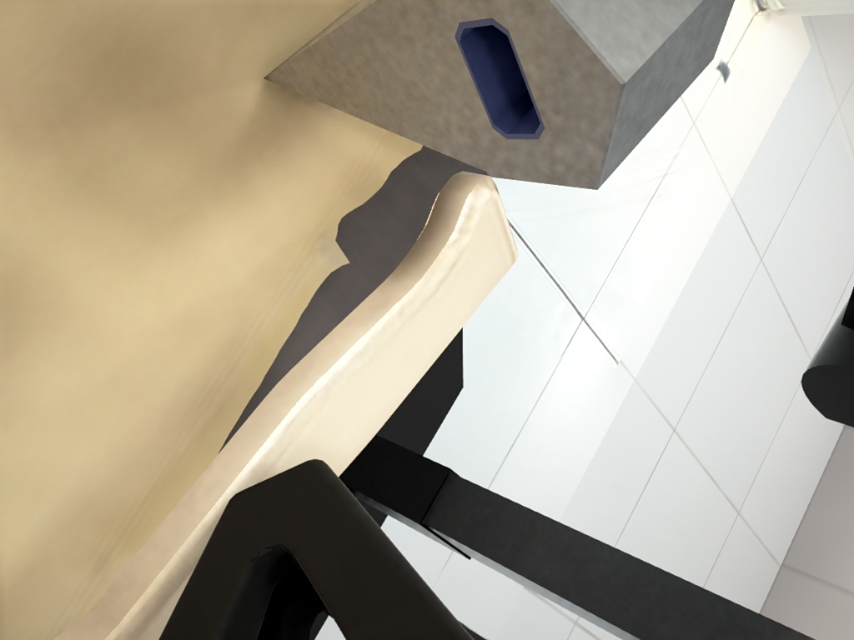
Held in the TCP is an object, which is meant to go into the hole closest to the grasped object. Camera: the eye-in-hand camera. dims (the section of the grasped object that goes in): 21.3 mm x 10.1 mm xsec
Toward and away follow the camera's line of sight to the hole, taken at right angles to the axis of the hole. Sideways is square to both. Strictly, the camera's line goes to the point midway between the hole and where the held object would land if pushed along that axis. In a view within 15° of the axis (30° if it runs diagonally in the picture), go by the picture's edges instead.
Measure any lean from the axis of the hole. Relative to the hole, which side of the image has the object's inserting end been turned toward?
Left
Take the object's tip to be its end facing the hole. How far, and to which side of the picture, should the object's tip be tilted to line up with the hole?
1.9° to the right
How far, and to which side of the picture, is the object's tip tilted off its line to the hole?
1.9° to the left
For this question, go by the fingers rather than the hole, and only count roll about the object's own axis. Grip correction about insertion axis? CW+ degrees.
-6.6°
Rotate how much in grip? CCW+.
+6.6°
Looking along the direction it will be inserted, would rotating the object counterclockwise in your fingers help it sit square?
Yes
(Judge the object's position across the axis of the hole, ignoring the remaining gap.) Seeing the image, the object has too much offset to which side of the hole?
The right
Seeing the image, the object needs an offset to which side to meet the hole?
The left
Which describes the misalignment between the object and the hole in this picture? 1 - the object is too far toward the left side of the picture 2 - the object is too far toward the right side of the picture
2
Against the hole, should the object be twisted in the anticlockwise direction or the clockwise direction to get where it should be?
anticlockwise
